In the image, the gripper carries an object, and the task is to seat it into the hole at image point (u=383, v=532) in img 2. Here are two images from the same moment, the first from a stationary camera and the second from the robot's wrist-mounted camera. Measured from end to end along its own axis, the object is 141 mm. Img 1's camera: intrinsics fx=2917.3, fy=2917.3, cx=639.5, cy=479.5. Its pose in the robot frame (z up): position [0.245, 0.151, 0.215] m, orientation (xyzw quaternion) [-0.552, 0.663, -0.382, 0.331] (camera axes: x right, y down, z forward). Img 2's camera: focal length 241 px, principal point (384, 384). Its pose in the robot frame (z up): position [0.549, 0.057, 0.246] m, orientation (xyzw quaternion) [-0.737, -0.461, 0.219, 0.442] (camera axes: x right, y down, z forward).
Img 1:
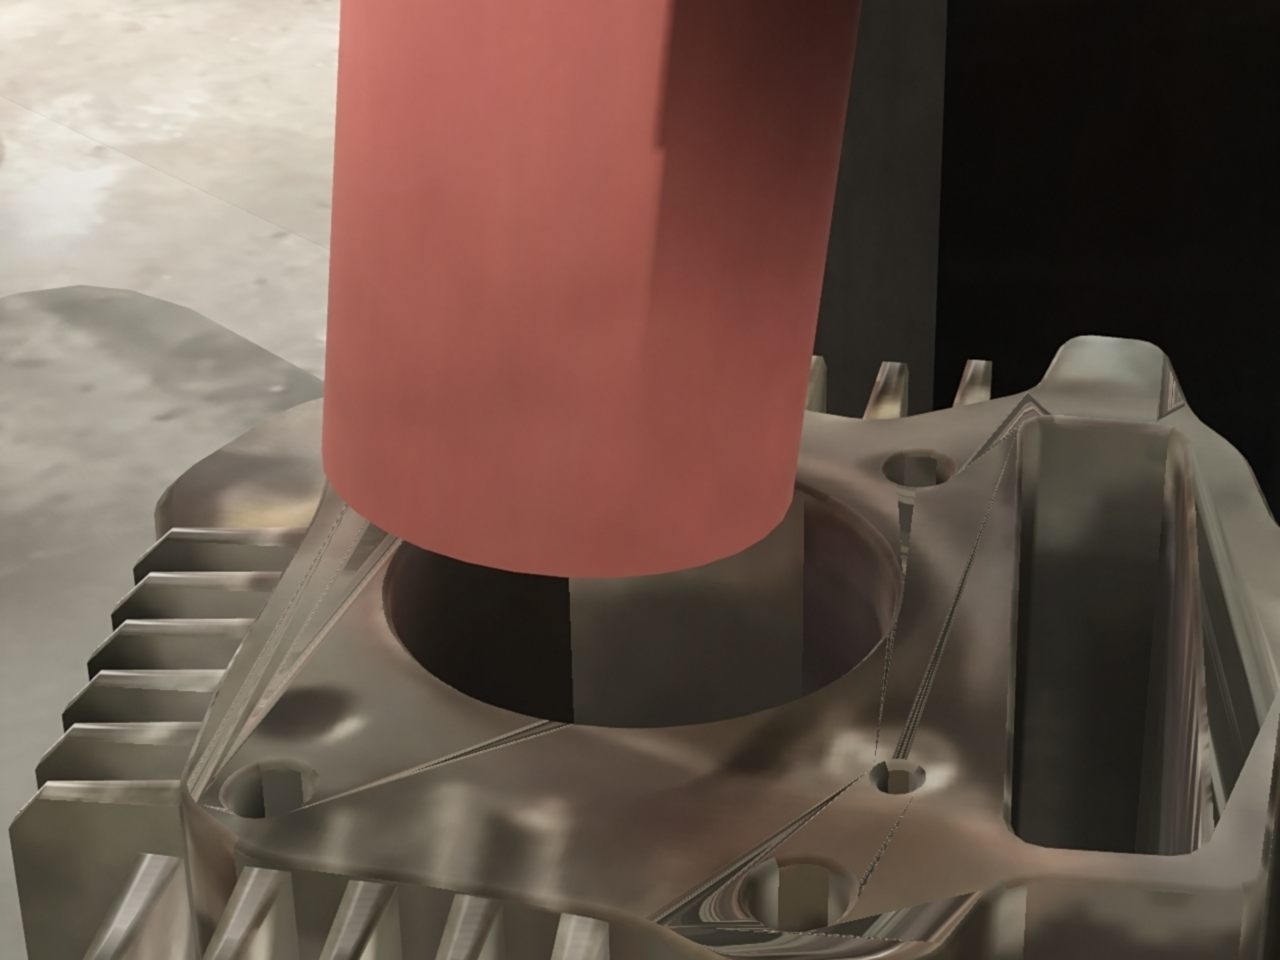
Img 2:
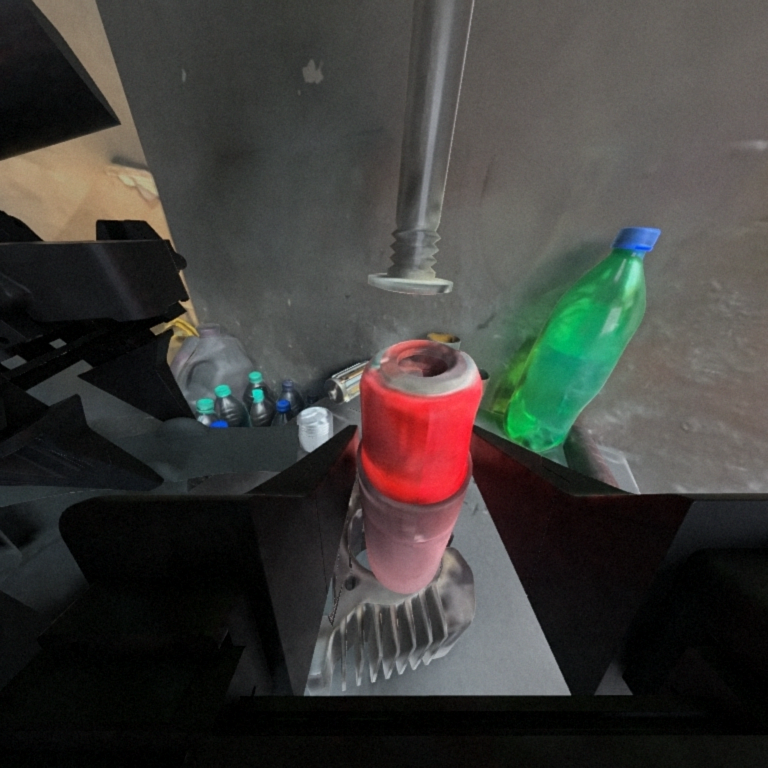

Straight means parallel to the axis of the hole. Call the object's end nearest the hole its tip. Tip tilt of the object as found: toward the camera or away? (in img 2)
As found, the tip is tilted 6° away from the camera.
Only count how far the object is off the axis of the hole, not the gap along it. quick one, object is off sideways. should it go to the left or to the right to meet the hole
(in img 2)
to the left
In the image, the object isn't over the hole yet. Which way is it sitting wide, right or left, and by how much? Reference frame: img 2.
Right, 14.7 mm
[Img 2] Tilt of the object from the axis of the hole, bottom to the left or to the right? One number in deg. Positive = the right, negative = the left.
4
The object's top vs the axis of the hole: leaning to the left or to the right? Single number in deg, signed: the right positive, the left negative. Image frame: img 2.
-4
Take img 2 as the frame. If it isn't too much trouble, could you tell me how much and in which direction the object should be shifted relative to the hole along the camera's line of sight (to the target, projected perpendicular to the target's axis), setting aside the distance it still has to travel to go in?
8.0 mm away from the camera
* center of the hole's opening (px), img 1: (642, 581)
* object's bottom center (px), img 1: (558, 465)
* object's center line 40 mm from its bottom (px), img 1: (593, 75)
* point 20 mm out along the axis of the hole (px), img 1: (638, 393)
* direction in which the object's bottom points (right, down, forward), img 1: [-0.09, 0.89, 0.44]
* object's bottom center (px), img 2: (403, 547)
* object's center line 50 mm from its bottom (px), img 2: (407, 508)
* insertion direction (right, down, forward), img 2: [-0.08, 0.85, 0.51]
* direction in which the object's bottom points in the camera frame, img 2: [0.00, 0.81, 0.59]
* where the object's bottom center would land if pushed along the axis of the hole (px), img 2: (402, 551)
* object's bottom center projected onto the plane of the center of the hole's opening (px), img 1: (559, 505)
